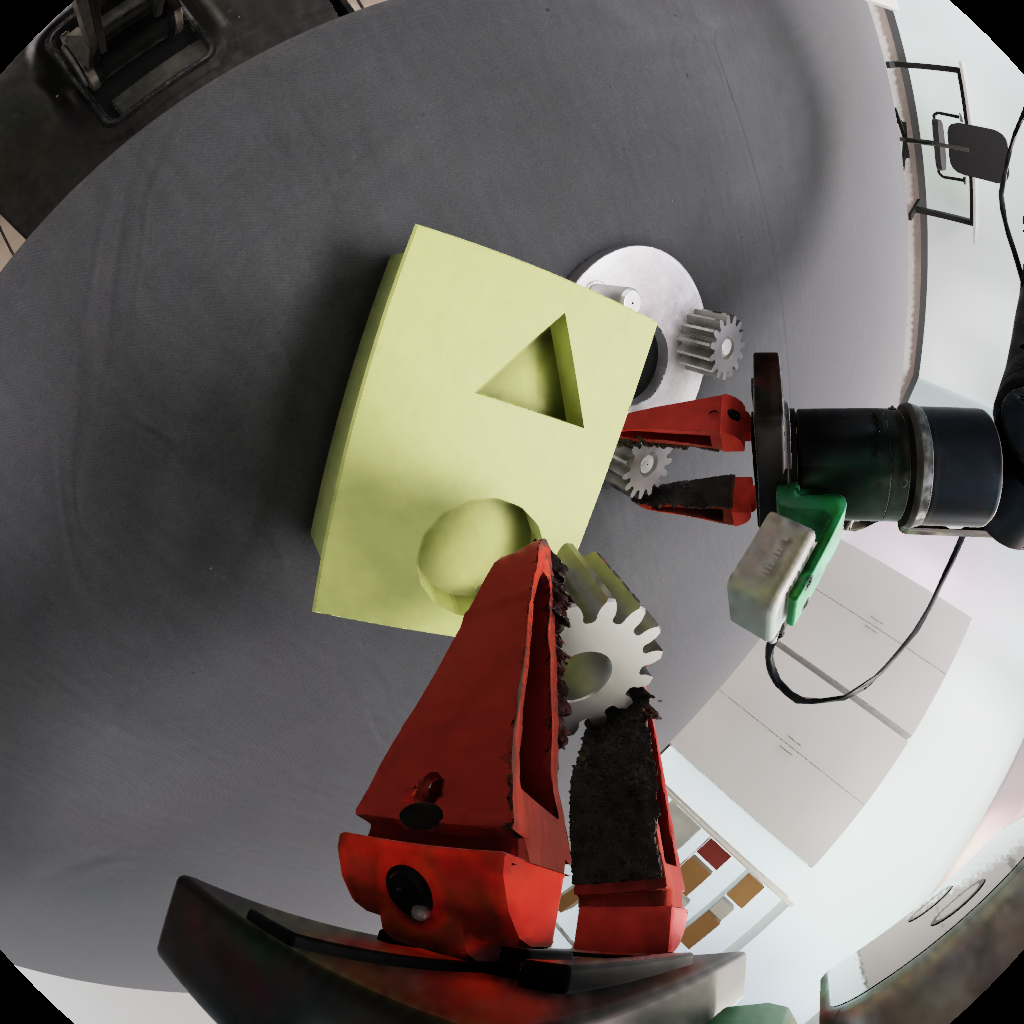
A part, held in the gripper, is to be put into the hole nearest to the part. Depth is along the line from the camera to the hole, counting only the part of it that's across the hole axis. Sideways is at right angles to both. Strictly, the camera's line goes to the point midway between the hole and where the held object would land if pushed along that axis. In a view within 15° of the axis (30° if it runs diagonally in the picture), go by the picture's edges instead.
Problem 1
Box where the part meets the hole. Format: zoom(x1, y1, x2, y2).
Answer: zoom(330, 400, 680, 750)
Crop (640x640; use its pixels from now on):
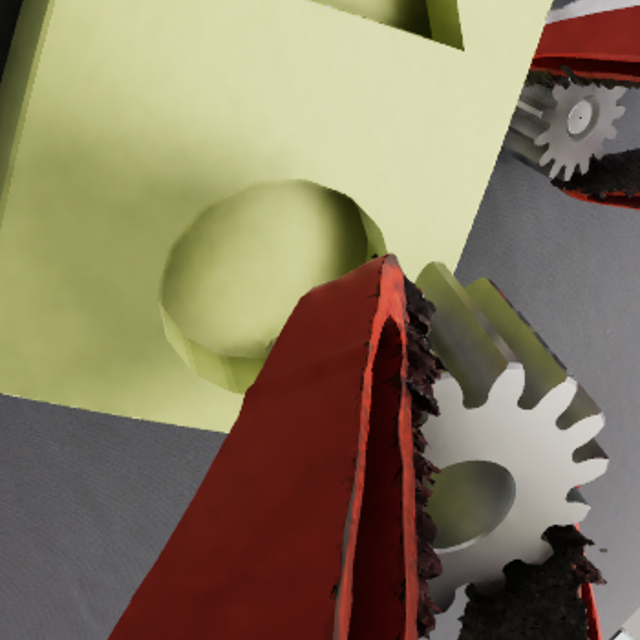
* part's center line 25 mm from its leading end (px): [456, 507]
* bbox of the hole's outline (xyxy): [158, 179, 392, 395]
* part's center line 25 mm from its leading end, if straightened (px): [461, 493]
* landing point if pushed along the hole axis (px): [325, 285]
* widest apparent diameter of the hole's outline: 237 px
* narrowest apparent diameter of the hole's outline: 211 px
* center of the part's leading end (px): [394, 390]
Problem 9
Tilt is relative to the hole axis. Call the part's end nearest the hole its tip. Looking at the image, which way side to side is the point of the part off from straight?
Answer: Right
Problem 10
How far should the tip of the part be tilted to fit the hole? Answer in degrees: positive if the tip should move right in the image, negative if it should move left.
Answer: -3°
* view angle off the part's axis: 41°
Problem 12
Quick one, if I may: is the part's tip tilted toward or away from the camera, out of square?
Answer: Toward
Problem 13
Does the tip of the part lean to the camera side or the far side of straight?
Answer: It leans to the camera side, by 4°.
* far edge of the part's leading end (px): [442, 476]
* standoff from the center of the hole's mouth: 37.7 mm
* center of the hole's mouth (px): [278, 293]
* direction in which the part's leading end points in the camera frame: [-0.25, -0.40, 0.88]
